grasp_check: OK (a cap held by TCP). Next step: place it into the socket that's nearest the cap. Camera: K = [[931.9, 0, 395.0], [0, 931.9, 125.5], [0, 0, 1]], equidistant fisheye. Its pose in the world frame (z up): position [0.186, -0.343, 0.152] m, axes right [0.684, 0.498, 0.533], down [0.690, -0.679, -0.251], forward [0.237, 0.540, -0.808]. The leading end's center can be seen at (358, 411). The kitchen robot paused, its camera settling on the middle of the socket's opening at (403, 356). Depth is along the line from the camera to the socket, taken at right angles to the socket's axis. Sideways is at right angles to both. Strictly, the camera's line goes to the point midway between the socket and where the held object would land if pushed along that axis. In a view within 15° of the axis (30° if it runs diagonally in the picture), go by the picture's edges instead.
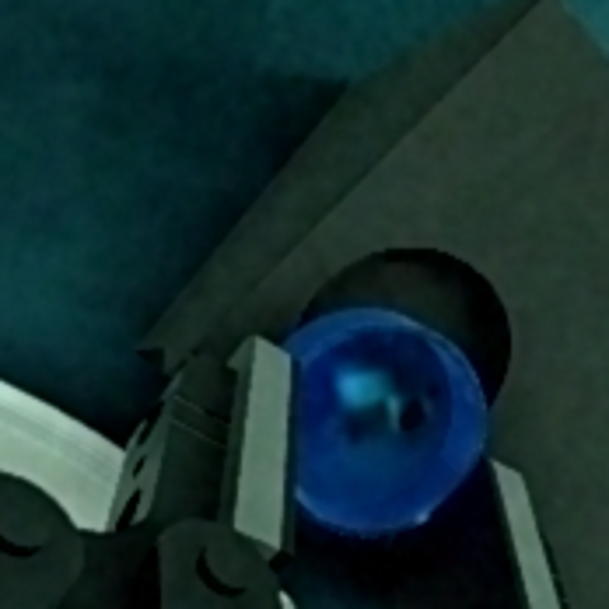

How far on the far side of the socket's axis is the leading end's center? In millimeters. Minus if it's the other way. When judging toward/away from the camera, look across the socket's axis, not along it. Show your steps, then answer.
Leading end at (358, 411), socket at (403, 356)
Gap along the axis ≈ 3.7 mm
Pushed straight in, it lands at (353, 401)
Its miss has a component of 14.2 px farther from the camera
Scale that way ≈ 6.24 px/mm
Offset = 14.2 / 6.24 = 2.3 mm
So: 2.3
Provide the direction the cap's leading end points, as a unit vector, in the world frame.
[0.02, 0.34, -0.94]
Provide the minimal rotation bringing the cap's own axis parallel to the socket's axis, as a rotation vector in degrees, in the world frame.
[9, 1, 1]
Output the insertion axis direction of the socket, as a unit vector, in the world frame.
[0.00, 0.48, -0.88]
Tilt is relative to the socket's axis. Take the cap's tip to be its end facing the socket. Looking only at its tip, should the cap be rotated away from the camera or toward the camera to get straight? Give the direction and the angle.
Toward the camera, 4°
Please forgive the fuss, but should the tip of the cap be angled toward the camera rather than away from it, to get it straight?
Yes
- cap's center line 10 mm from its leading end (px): (379, 431)
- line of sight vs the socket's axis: 25 deg
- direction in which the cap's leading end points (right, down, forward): [-0.31, 0.02, 0.95]
